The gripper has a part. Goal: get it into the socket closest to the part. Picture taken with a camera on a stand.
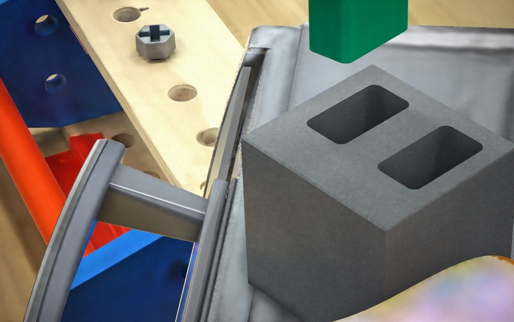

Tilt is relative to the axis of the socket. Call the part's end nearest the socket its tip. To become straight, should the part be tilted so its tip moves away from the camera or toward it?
It should be tilted so its tip moves away from the camera.
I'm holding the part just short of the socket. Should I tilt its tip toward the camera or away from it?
Away from the camera.
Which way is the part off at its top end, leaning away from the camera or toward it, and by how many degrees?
Away from the camera, 5°
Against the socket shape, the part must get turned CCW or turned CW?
CW
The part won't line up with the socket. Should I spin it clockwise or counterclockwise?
Spin it 6° clockwise.
